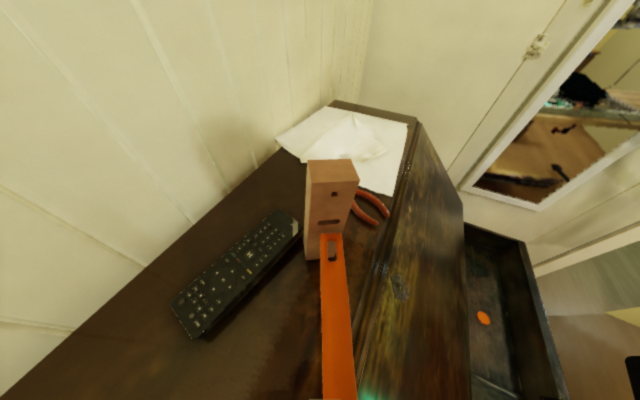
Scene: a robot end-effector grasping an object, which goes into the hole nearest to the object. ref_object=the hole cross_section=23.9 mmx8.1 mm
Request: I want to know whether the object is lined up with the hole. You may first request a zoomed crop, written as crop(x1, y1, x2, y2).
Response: crop(270, 170, 420, 320)
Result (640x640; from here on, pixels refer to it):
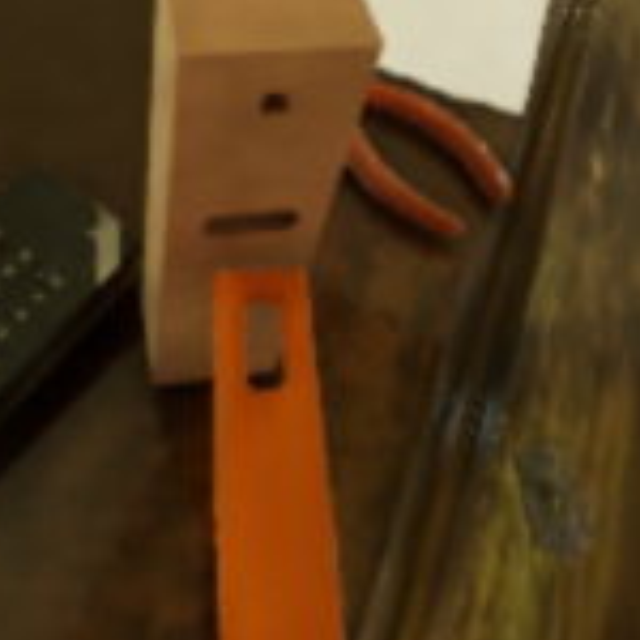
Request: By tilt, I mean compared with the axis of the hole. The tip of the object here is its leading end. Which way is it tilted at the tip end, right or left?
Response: right
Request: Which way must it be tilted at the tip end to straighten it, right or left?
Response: left
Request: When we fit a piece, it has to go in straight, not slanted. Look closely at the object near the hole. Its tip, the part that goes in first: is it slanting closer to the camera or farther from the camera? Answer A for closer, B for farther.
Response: B
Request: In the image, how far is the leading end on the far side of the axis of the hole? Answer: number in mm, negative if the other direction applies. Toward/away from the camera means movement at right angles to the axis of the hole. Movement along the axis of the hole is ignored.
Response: 9.1
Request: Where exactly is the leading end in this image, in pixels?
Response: (259,273)
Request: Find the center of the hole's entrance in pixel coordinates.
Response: (250,223)
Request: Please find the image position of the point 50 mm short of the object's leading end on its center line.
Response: (273,482)
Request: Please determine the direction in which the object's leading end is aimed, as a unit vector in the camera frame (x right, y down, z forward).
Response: [-0.01, -0.69, 0.73]
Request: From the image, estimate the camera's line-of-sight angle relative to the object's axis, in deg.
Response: 54 deg
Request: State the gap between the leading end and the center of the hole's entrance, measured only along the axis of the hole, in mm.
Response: 8.6 mm
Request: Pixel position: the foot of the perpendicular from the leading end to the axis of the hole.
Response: (257,253)
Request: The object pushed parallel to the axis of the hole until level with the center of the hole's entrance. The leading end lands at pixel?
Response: (252,243)
